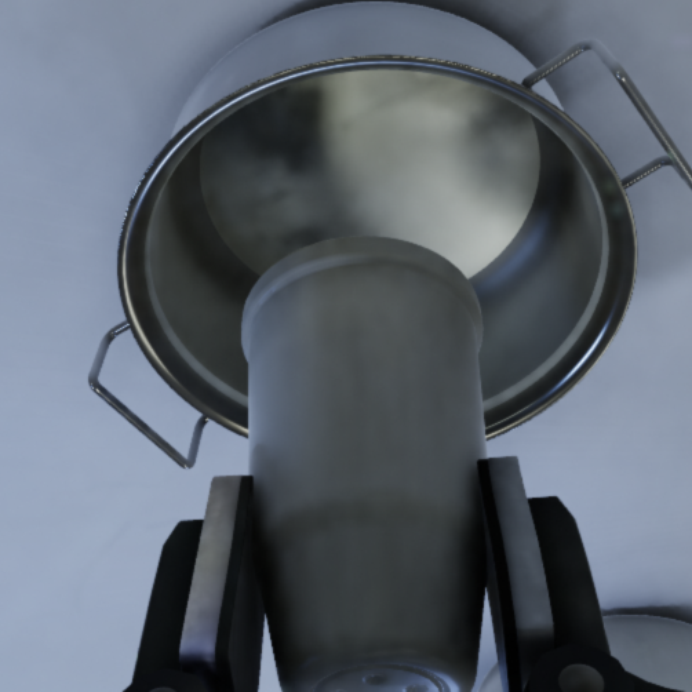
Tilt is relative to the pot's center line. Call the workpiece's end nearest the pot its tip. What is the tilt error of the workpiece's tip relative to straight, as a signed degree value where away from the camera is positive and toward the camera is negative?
-6°

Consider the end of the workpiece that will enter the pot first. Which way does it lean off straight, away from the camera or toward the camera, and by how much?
Toward the camera, 6°

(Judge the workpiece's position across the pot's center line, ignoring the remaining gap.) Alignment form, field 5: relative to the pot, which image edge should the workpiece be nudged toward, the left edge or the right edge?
Right edge

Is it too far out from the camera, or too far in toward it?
Too far out from the camera, 5.2 mm.

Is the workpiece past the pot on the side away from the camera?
Yes
